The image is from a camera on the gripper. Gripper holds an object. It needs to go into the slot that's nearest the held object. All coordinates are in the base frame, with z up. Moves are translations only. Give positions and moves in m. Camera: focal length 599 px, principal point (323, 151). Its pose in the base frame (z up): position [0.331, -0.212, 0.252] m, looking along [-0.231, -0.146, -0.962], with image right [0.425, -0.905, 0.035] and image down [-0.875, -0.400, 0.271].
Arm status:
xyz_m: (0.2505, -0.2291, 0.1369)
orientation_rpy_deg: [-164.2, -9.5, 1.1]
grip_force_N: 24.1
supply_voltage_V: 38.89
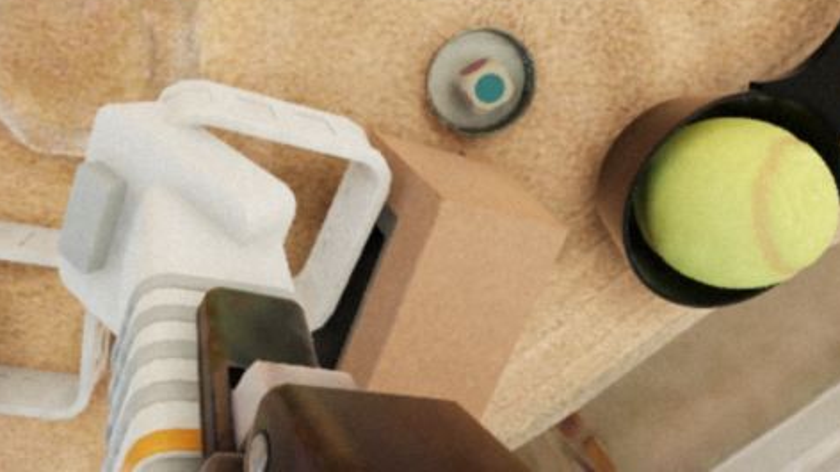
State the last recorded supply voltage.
38.89 V
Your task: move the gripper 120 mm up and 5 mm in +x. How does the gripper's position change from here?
(0.0050, 0.0000, 0.1200)
